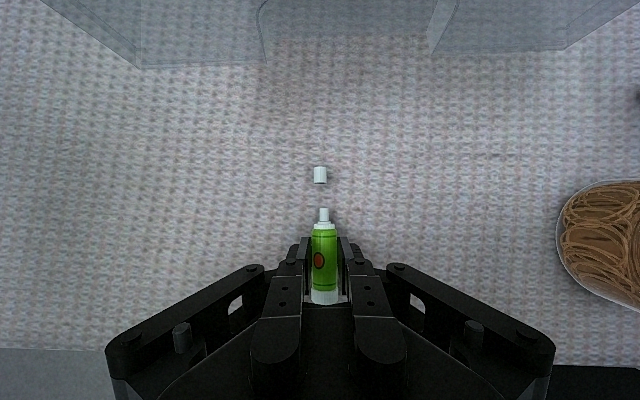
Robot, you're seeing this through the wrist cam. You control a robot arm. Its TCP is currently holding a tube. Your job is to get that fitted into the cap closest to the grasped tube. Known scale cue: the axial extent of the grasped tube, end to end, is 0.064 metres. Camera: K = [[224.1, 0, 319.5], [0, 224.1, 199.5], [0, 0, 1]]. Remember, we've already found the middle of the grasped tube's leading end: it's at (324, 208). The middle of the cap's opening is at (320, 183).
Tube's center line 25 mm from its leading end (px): (324, 243)
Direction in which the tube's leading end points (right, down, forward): [-0.01, -1.00, 0.04]
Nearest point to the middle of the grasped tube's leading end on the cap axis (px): (320, 208)
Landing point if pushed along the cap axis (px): (323, 182)
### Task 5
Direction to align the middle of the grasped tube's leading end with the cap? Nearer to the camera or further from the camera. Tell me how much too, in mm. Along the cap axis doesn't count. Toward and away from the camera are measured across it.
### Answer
Unclear from this view: somewhere between 5.0 mm nearer and 22.0 mm further. I'd look again from closer, or from another side.
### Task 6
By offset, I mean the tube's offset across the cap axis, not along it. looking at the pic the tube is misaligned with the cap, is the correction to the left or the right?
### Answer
to the left
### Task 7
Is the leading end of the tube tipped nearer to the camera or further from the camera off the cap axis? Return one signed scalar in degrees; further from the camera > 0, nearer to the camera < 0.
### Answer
0
